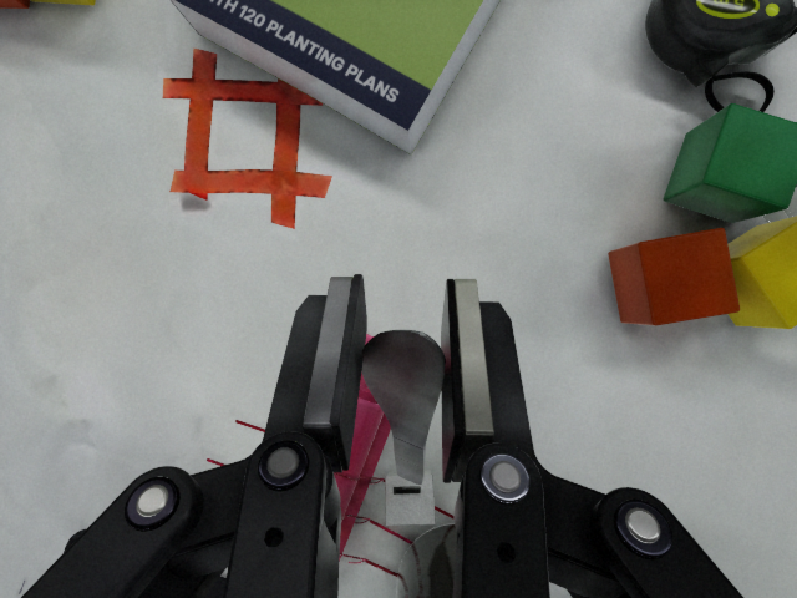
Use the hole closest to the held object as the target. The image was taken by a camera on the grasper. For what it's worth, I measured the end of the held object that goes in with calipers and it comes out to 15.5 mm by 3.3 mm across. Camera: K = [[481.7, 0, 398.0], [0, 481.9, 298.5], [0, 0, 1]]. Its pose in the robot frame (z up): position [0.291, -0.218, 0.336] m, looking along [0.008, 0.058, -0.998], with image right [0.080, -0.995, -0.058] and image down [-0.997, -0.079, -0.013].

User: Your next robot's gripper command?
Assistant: Swing the held object's back end 2° toward the bottom of the picture, pivoting on its leading end. Roll it 25° counterclockwise, as seen from its back end. Move the held object 2.0 mm left and 5.5 mm toward the bottom of the picture. Then push it straight in.
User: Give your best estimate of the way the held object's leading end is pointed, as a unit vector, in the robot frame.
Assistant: [-0.45, -0.02, -0.89]
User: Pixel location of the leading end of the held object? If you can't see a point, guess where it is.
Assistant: (410, 478)
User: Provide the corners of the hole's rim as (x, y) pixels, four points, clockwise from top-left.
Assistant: (393, 486), (420, 485), (420, 493), (393, 494)
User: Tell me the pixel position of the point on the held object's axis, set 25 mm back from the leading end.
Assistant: (409, 472)
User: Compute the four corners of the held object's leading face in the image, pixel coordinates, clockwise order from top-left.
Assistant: (401, 470), (421, 479), (419, 485), (398, 476)
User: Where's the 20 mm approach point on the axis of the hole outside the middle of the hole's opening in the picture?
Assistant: (406, 487)
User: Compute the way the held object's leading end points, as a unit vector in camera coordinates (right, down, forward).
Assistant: [0.03, 0.46, 0.89]
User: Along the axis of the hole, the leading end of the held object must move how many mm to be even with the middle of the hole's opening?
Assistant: Can't tell exactly from nearly end-on: about 9 to 42 mm. A side view would settle it.
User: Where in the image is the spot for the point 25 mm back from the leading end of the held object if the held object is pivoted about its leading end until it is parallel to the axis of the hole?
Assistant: (410, 473)
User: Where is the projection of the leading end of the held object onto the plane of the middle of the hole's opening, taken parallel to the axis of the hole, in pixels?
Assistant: (410, 480)
